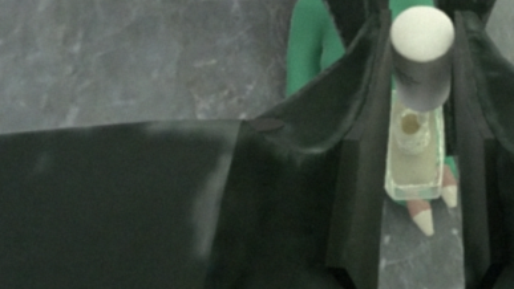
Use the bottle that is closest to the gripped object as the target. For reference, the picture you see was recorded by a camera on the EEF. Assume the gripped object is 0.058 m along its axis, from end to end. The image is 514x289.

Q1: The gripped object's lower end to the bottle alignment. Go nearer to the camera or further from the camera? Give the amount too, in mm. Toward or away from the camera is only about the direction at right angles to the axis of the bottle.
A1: Further, 0.5 mm
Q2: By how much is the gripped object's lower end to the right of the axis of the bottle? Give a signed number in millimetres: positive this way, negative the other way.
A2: 4.1
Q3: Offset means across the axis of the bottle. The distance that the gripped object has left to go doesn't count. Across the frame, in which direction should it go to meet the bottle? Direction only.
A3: left
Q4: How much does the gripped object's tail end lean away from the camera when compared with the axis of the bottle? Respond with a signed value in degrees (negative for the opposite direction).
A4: 3
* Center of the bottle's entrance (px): (410, 123)
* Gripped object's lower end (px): (423, 121)
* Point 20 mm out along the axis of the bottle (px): (407, 102)
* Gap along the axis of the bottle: 2.1 mm
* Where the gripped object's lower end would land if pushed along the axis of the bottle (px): (423, 123)
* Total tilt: 3°
